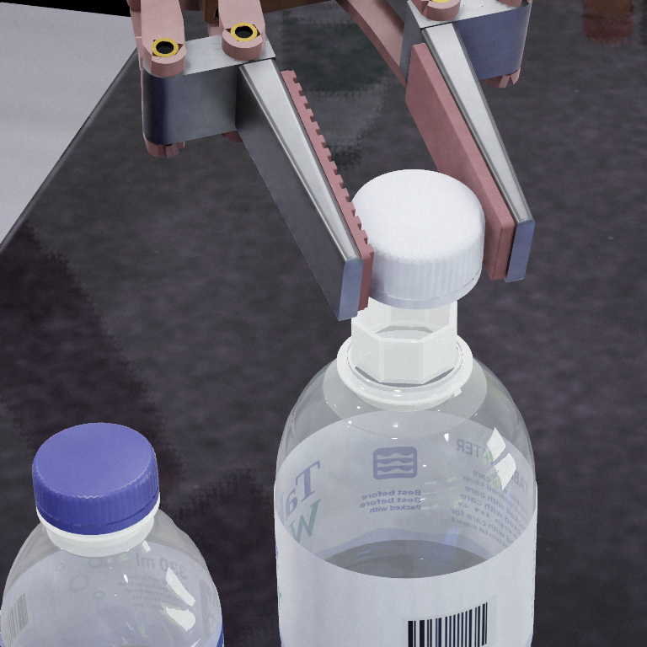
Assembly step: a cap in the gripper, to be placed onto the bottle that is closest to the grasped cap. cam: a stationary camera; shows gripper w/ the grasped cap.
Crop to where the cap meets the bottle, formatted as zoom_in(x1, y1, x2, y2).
zoom_in(280, 140, 530, 390)
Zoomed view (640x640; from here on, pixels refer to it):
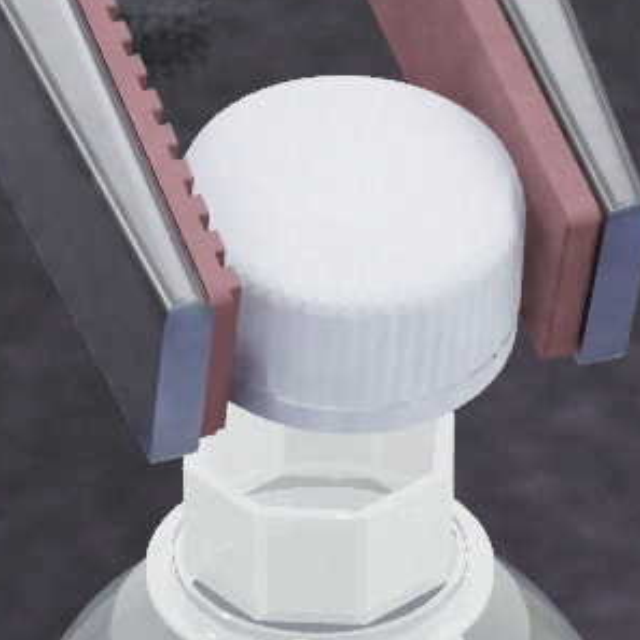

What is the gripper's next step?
Swing the cap's top 3 degrees left and 9 degrees away from the camera, pivoting on its leading end. Move the cap 2 mm left. Then push it straight on.

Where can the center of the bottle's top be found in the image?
(318, 439)

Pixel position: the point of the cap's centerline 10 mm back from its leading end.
(348, 227)

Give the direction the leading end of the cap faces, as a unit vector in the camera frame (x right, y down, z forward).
[-0.02, 0.71, 0.71]

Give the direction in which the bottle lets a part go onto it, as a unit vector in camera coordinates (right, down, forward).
[0.02, 0.81, 0.58]

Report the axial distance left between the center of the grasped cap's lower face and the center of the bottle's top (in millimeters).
14

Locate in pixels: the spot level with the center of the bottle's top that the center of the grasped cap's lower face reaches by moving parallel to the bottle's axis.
(343, 445)

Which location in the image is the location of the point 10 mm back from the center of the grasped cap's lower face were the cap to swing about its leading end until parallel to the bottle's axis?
(342, 215)
